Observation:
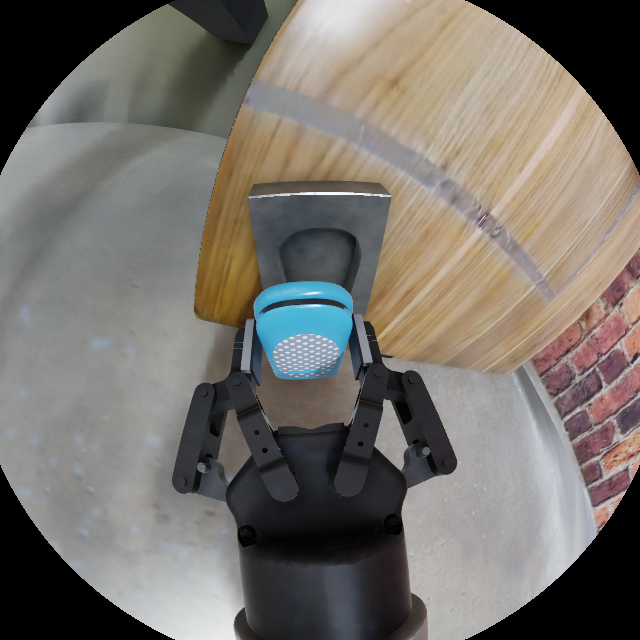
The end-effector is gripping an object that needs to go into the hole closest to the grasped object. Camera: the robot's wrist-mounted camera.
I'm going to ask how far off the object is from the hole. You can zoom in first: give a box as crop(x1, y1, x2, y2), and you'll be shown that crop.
crop(170, 180, 400, 410)
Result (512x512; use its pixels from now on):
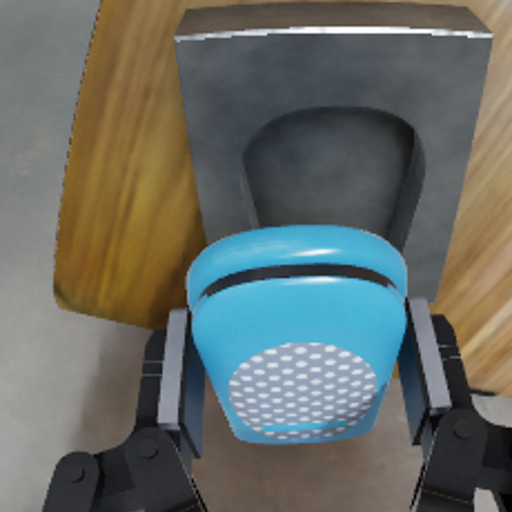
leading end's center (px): [297, 305]
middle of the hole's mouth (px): [332, 206]
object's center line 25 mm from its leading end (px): [301, 385]
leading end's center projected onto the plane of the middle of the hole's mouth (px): [291, 218]
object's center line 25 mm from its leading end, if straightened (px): [302, 378]
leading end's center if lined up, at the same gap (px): [346, 292]
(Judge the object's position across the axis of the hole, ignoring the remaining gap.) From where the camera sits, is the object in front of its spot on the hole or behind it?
behind
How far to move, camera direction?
3.0 mm toward the camera.
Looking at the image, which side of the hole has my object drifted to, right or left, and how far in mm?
Left, 14.3 mm
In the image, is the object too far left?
Yes
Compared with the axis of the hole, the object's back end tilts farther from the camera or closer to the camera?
farther
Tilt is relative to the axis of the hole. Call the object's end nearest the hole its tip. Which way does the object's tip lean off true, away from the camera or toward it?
Toward
